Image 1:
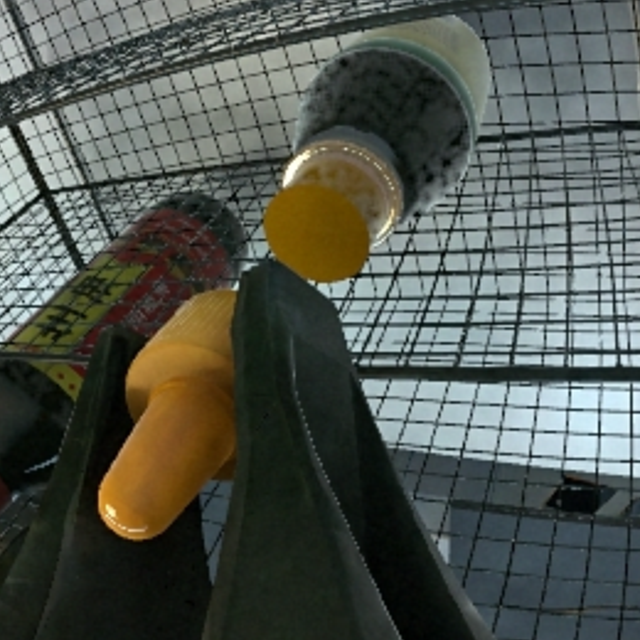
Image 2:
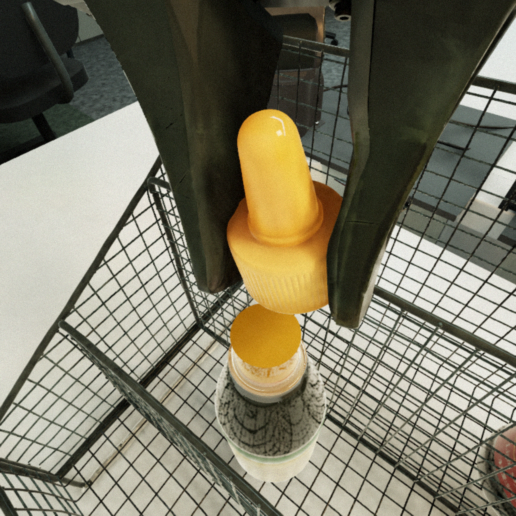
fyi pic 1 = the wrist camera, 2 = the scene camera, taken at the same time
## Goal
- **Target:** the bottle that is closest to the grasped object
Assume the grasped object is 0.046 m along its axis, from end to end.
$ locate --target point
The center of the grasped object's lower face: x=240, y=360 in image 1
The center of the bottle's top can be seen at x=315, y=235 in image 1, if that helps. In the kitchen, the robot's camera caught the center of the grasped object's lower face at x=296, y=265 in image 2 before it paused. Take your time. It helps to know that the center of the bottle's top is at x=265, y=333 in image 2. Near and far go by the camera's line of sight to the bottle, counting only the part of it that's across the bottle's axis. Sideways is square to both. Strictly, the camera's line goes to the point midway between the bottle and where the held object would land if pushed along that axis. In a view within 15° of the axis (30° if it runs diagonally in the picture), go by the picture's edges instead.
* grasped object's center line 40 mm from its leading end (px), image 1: x=140, y=496
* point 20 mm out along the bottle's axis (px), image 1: x=283, y=283
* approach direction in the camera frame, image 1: [0.44, -0.58, 0.69]
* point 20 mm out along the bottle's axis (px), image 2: x=263, y=302
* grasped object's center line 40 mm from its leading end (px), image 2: x=269, y=146
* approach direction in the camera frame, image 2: [0.05, 0.64, 0.77]
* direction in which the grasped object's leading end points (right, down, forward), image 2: [0.21, 0.58, 0.78]
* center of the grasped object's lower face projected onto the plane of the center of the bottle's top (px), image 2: x=292, y=324
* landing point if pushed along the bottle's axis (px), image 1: x=301, y=268
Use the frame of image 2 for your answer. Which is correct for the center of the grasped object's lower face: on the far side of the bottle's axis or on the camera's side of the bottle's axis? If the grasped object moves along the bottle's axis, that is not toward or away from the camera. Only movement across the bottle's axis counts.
far side
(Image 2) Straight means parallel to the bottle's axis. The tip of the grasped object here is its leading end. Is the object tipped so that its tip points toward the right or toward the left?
Its tip points toward the right.
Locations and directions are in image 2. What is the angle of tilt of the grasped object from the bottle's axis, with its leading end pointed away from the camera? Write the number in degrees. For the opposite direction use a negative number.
3
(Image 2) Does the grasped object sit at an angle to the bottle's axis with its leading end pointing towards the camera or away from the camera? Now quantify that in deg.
away, 3 degrees
